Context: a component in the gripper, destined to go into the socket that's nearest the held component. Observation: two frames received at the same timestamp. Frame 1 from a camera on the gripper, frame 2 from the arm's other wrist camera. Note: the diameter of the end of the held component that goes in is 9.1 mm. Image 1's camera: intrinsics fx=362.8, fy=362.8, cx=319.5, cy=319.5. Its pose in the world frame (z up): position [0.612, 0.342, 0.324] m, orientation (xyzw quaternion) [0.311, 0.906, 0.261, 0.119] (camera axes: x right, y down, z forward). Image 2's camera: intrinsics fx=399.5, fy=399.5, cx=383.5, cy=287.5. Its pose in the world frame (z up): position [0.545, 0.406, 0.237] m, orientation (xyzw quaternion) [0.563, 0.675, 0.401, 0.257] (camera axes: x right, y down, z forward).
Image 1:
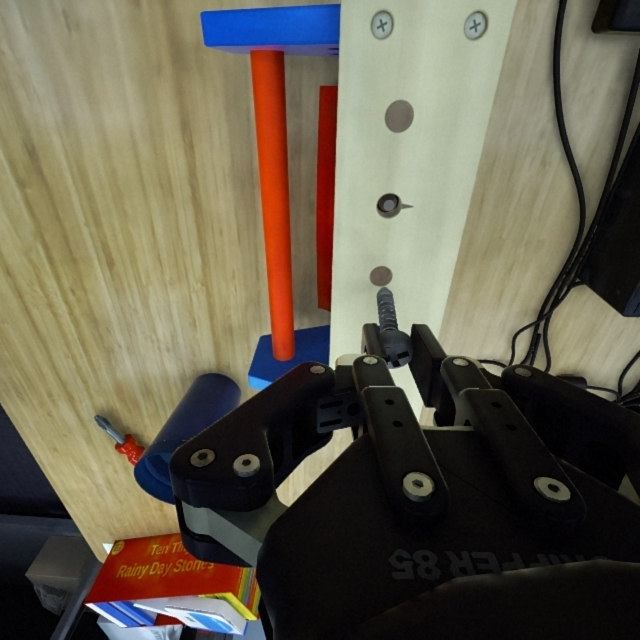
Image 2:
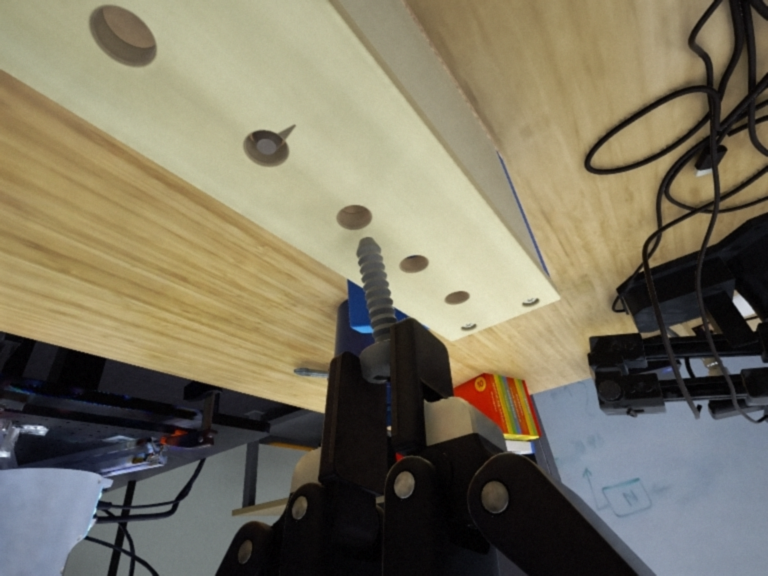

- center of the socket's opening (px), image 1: [381, 276]
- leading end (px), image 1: [384, 290]
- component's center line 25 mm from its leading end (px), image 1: [387, 320]
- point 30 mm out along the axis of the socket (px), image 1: [386, 302]
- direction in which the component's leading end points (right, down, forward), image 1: [0.05, -0.67, 0.74]
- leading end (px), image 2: [366, 241]
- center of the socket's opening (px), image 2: [354, 218]
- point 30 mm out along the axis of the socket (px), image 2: [360, 285]
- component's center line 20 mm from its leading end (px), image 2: [376, 290]
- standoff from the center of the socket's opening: 9.4 mm
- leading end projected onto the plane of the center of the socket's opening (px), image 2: [364, 222]
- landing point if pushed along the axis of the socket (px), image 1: [382, 283]
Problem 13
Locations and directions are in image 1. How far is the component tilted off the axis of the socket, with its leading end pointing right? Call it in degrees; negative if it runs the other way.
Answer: 2
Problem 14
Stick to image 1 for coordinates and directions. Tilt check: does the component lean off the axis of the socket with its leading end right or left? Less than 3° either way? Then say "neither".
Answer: neither
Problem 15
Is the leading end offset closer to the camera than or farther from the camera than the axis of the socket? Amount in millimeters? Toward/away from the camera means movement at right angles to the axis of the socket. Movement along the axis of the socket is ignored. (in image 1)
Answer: 4.5 mm farther
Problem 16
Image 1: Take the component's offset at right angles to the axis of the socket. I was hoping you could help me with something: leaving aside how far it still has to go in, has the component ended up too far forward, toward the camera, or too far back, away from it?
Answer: back
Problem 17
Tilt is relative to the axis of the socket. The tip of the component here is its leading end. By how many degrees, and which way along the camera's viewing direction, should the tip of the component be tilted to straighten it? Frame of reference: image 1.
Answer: 8° away from the camera
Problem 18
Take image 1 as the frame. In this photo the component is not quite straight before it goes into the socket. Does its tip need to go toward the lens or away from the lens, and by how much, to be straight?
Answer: Away from the lens, 8°
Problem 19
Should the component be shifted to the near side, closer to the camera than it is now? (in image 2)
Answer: Yes
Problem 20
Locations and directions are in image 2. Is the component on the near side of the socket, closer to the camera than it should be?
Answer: No
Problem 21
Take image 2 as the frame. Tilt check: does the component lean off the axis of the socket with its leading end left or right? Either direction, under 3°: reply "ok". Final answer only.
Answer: left
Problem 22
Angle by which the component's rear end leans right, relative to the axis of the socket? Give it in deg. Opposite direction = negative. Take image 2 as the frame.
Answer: 5
